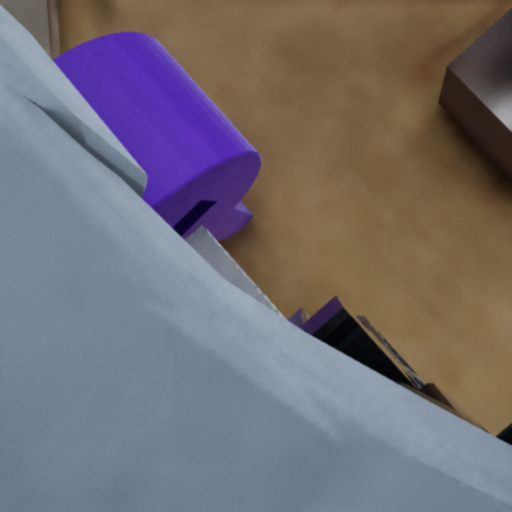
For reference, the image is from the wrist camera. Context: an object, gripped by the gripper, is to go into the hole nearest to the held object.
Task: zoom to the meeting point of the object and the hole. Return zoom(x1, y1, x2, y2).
zoom(30, 110, 250, 330)
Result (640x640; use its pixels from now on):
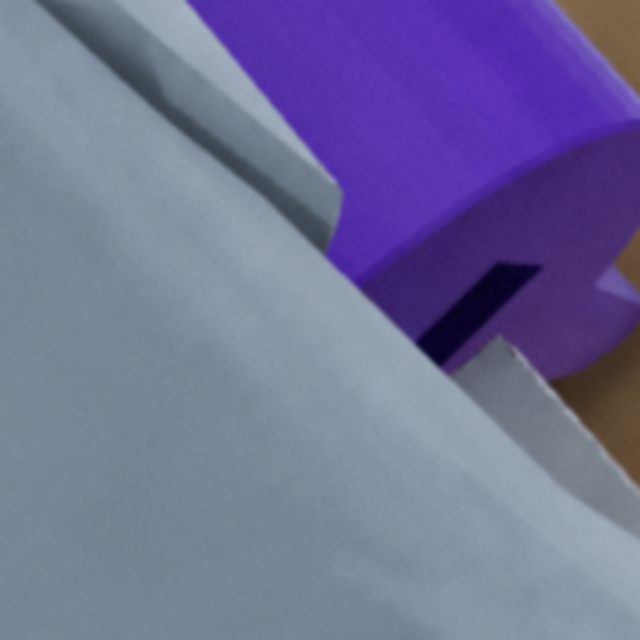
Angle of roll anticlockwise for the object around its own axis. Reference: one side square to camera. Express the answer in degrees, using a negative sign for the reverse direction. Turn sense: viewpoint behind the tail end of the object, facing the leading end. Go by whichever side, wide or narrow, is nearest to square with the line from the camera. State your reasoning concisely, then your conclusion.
Across its leading end, its midline runs from (337, 484) to (503, 336)
Square to the camera, that would run from (334, 482) to (505, 339)
So it's rolled about 7° anticlockwise
=> 7
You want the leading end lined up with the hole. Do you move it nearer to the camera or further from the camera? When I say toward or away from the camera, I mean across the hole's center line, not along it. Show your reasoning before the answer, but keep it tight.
Leading end at (420, 410), hole at (425, 357)
Gap along the axis ≈ 4.1 mm
Pushed straight in, it lands at (391, 376)
Its miss has a component of 7.0 px nearer to the camera
Scale that way ≈ 2.62 px/mm
Offset = 7.0 / 2.62 = 2.7 mm
=> Further
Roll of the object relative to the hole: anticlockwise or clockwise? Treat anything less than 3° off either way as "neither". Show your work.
Across its leading end, its midline runs from (337, 484) to (503, 336)
Matched to the hole, that would run from (347, 484) to (495, 334)
So it's rolled about 13° clockwise
=> Clockwise
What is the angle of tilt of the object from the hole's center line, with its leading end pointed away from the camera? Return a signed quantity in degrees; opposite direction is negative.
4
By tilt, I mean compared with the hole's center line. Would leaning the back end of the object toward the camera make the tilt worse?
Yes
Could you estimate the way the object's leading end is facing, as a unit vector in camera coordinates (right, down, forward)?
[-0.65, -0.74, 0.18]
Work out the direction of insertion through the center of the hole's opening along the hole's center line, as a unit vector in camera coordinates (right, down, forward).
[-0.65, -0.75, 0.12]
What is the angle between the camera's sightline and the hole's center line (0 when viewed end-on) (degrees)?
76
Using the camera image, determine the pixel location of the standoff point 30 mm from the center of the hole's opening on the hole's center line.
(637, 606)
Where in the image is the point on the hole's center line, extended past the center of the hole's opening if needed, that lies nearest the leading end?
(453, 390)
